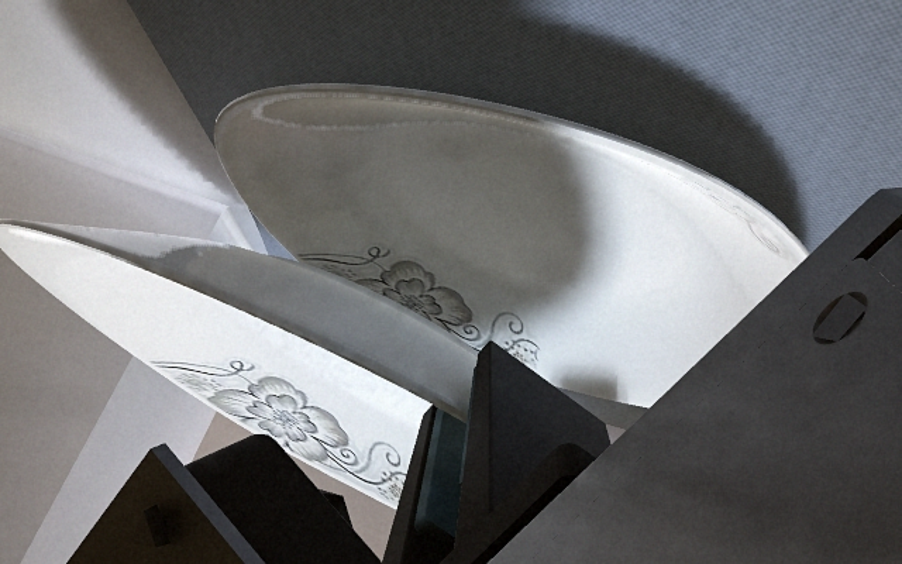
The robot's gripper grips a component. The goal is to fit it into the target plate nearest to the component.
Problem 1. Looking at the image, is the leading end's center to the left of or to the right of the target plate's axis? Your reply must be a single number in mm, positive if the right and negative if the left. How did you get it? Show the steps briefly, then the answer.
Leading end at (385, 357), target plate at (509, 286)
Gap along the axis ≈ 43.1 mm
Pushed straight in, it lands at (433, 243)
Its miss has a component of 86.5 px to the left
Scale that way ≈ 2.87 px/mm
Offset = 86.5 / 2.87 = 30.1 mm
So: -30.1

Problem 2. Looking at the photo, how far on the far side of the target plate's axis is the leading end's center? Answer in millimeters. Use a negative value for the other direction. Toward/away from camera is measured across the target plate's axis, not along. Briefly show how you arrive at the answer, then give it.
Leading end at (385, 357), target plate at (509, 286)
Gap along the axis ≈ 43.1 mm
Pushed straight in, it lands at (433, 243)
Its miss has a component of 12.0 px nearer to the camera
Scale that way ≈ 1.07 px/mm
Offset = 12.0 / 1.07 = 11.2 mm
So: -11.2

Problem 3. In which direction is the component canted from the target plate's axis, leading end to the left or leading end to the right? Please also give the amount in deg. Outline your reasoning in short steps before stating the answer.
Leading end at (385, 357)
30 mm back along its center line: (339, 440)
If it were straight, that would be at (348, 444)
The difference has a component of 10.2 px to the left
At about 3.22 px/mm, that's 10.2 / 3.22 = 3.2 mm
Its back end leans asin(3.2 / 30) = 6° that way, so its leading end points to the right
So: 6° right

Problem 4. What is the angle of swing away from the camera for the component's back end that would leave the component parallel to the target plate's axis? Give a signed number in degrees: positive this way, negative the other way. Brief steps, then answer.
If it were straight, the component would be seen about 76° from end-on
It's seen about 76° from end-on
Its back end leans 76 - 76 = 0°
So: 0
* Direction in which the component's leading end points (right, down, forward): [0.45, -0.82, 0.36]
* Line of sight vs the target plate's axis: 69°
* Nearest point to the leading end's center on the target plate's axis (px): (467, 398)
